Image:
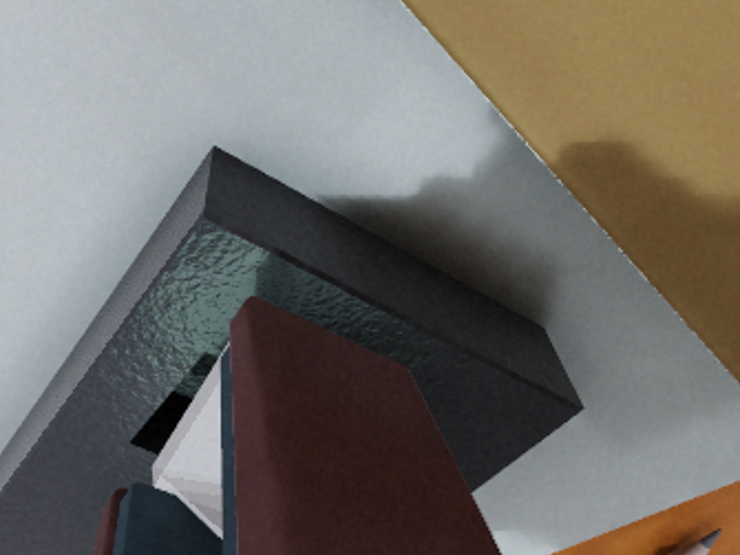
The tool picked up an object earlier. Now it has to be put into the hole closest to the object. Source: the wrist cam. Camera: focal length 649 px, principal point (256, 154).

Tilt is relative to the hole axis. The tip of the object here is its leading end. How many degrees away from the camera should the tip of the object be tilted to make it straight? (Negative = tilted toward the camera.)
-2°
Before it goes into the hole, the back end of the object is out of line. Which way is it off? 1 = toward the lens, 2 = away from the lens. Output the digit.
1
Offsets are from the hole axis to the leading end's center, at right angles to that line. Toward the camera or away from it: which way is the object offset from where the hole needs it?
Toward
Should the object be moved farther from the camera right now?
Yes
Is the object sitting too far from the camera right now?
No
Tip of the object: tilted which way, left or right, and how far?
14° to the left
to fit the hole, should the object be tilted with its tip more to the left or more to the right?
right
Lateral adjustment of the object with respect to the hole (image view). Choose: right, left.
Left
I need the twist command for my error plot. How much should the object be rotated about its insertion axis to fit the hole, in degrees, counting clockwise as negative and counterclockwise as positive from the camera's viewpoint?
-4°
